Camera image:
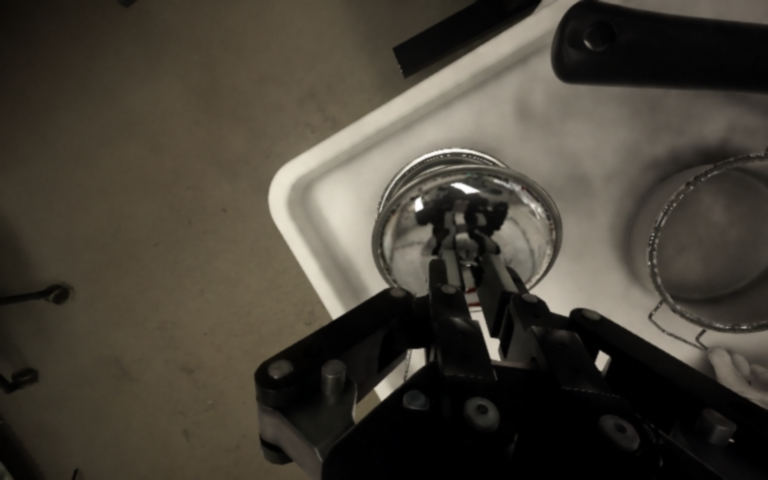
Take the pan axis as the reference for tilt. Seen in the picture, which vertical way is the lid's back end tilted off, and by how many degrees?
Down, 24°
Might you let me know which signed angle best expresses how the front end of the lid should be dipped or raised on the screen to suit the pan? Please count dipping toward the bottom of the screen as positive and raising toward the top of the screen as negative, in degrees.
+24°
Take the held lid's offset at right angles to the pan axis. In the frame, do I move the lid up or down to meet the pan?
up
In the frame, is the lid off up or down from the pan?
down
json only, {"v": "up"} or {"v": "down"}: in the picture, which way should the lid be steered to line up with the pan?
{"v": "up"}
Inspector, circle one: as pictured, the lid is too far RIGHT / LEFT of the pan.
Right
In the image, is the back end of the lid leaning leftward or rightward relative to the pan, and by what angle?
Rightward, 3°
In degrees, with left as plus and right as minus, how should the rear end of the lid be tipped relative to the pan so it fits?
+3°
